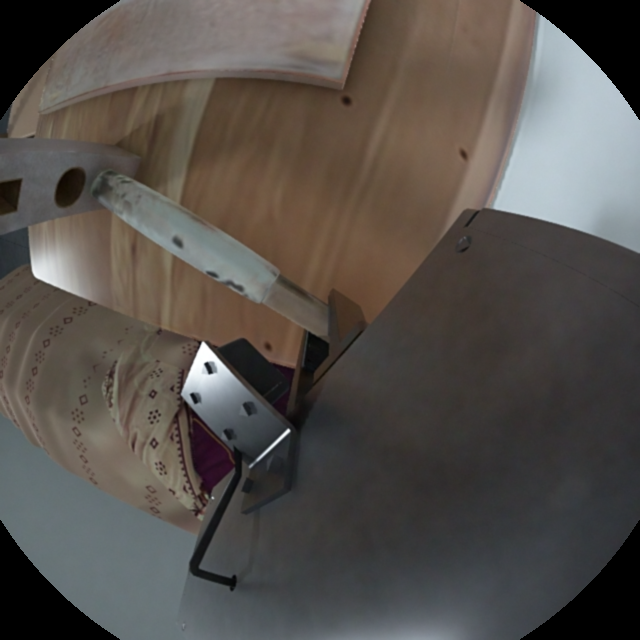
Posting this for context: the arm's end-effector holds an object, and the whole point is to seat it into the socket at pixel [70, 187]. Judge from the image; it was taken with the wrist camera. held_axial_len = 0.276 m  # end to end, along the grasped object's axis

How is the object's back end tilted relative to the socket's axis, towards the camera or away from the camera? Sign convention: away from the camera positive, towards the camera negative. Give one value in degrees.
-0.6
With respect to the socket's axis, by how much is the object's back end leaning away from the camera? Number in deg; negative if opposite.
-0.6
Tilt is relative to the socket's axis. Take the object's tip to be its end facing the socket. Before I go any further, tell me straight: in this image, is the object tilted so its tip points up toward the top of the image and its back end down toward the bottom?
Yes
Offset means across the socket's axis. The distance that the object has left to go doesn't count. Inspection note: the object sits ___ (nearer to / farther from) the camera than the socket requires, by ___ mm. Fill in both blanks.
Farther from, 21.4 mm
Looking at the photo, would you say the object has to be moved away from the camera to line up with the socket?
No
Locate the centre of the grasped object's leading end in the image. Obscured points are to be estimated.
[100, 181]
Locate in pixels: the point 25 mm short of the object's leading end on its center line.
[120, 194]
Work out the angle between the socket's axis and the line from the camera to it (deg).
42.5
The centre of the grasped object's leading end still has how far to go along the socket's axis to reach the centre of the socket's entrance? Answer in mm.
5.0 mm
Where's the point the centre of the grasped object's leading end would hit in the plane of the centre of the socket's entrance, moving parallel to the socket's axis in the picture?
[96, 179]
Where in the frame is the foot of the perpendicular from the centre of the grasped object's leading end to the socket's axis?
[74, 189]
